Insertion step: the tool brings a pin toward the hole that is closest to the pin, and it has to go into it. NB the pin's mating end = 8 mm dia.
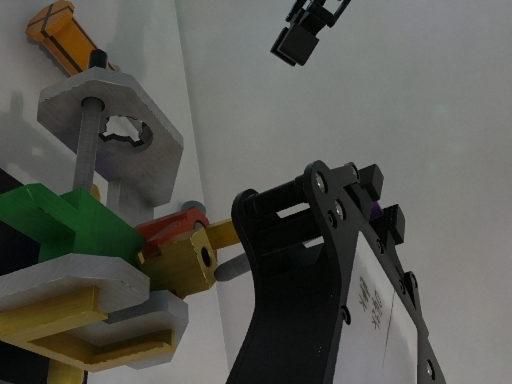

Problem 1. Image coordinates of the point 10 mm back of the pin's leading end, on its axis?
(235, 267)
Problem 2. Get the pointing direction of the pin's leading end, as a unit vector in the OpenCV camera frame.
[-0.86, 0.45, 0.23]
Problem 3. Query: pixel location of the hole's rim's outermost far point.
(210, 256)
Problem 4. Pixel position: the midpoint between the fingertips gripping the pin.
(370, 199)
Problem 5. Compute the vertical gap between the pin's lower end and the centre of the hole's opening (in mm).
1.9
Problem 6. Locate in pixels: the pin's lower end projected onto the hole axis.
(210, 255)
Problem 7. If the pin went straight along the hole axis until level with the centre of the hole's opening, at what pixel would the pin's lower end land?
(212, 277)
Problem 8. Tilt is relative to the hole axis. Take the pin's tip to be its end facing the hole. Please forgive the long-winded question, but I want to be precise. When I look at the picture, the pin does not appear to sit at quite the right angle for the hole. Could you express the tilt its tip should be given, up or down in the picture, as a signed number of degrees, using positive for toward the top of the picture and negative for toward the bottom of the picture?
+9°
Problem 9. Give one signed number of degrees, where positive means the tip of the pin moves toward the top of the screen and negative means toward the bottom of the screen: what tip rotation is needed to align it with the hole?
9
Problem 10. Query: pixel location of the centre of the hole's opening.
(206, 257)
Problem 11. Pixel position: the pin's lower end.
(216, 276)
